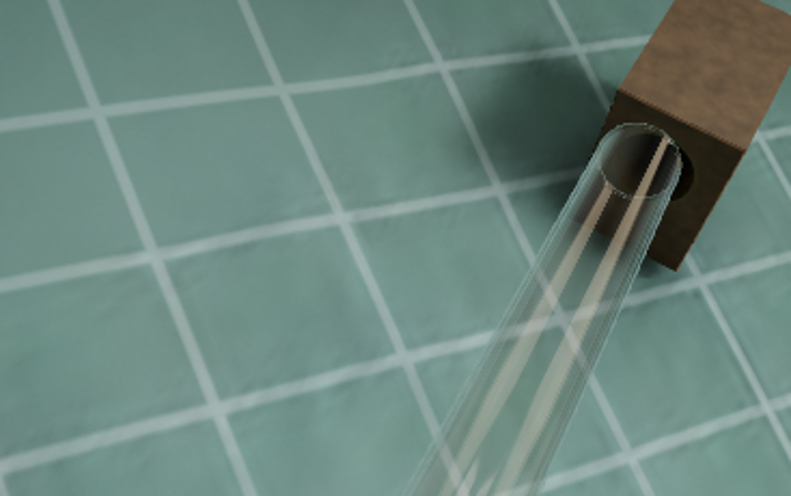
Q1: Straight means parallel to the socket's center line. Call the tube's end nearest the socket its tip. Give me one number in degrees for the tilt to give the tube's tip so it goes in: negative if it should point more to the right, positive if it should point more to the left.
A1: -2°
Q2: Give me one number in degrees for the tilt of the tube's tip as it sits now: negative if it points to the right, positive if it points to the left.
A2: +2°
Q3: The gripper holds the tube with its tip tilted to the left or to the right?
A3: The tip is tilted to the left.
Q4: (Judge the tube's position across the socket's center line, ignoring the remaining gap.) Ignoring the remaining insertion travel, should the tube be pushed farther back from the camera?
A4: Yes.
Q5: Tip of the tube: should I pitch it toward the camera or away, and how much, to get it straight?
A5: Toward, 13°
